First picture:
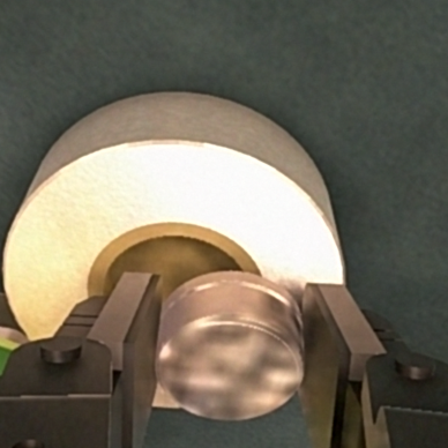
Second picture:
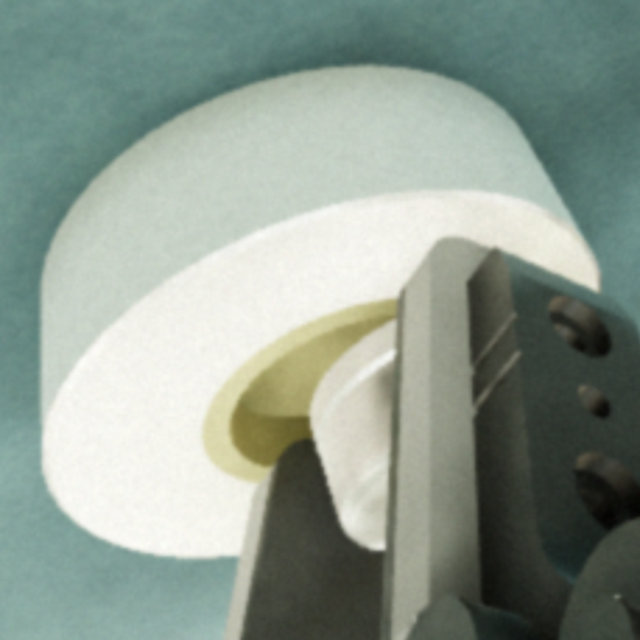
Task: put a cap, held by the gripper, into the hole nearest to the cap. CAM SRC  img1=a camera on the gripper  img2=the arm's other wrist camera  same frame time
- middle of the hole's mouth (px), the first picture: (176,296)
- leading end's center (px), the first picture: (230,327)
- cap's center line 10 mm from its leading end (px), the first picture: (230,364)
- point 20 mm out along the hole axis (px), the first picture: (169,369)
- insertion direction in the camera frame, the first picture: [-0.03, -0.60, 0.80]
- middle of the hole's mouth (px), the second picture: (353,396)
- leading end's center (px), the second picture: (432,376)
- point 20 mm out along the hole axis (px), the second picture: (402,566)
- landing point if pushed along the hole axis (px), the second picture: (418,337)
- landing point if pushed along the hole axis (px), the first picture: (230,309)
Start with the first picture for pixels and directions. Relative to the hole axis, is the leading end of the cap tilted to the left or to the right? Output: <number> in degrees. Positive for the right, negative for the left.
0
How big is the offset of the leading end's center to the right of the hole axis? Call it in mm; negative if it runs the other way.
10.8
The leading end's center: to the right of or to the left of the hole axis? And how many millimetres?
right, 10.8 mm
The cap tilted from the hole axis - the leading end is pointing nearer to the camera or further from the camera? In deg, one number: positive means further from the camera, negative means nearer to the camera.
0
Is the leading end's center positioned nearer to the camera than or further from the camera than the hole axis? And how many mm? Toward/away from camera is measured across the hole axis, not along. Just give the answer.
further, 3.0 mm
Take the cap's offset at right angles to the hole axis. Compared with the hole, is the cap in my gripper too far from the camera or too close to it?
It's too far from the camera.
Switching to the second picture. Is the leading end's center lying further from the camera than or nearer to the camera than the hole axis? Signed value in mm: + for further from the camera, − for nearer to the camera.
-6.4
